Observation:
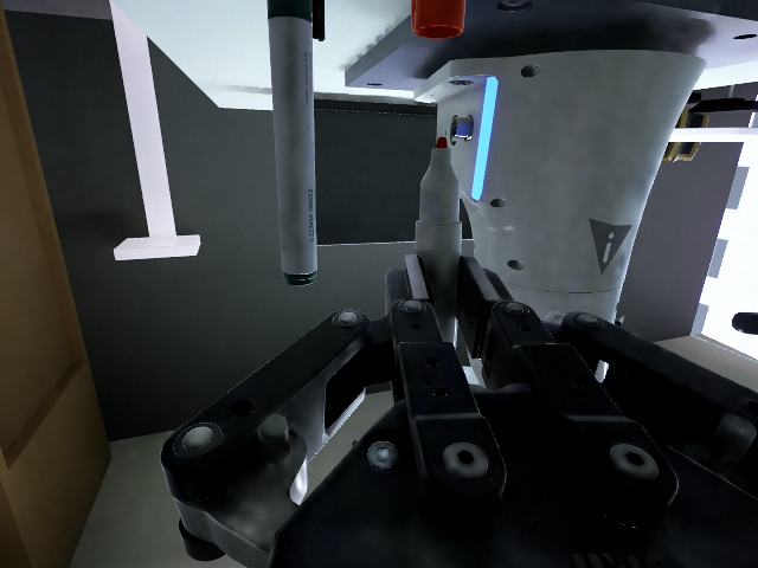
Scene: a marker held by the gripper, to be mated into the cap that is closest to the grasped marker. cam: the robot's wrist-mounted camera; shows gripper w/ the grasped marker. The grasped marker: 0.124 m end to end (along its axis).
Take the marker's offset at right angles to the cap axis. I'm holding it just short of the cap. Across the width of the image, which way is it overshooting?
To the right.
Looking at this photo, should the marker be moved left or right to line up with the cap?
It should be moved left.
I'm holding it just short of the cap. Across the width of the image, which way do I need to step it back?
To the left.
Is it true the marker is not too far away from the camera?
Yes
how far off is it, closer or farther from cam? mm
closer, 5 mm
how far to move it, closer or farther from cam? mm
farther, 5 mm
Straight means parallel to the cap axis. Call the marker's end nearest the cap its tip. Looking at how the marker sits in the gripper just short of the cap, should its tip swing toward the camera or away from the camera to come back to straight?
Its tip should swing 4.2° toward the camera.
